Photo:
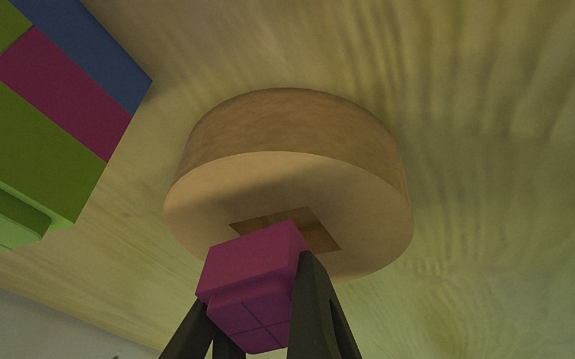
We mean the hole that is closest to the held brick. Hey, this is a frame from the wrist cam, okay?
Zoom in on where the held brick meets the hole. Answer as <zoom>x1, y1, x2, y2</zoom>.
<zoom>150, 70, 420, 340</zoom>
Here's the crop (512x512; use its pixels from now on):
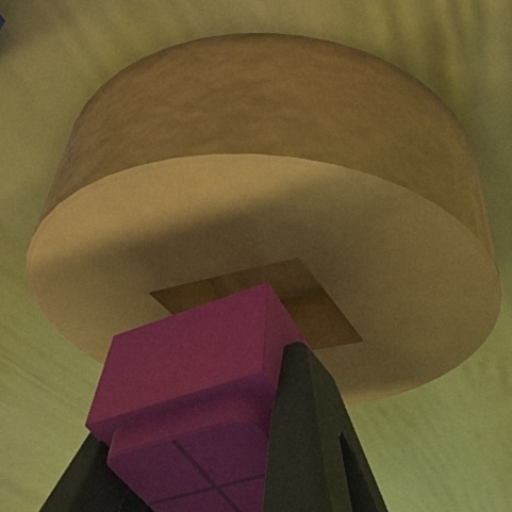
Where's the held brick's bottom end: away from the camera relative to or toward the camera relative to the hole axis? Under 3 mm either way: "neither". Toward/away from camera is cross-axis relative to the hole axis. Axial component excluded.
neither
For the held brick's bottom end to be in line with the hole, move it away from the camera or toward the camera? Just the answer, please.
Away
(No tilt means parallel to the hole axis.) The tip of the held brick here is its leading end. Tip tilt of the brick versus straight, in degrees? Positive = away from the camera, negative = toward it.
+15.3°
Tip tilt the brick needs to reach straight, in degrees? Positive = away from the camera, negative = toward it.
-15.3°
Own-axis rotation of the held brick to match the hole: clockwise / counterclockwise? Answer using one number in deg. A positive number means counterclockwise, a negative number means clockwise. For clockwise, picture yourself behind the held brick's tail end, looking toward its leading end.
-0.5
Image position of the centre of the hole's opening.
[259, 317]
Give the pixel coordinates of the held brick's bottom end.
[229, 366]
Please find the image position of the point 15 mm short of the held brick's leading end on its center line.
[221, 435]
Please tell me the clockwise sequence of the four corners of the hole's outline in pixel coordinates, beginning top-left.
[147, 292], [299, 257], [364, 341], [229, 364]
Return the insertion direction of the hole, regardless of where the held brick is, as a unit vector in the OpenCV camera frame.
[0.07, -0.77, 0.64]
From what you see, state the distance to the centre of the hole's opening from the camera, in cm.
13.3 cm
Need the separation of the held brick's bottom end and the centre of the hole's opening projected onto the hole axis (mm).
12 mm
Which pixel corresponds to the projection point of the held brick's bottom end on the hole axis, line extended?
[254, 374]
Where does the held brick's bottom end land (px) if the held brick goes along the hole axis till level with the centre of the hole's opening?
[236, 309]
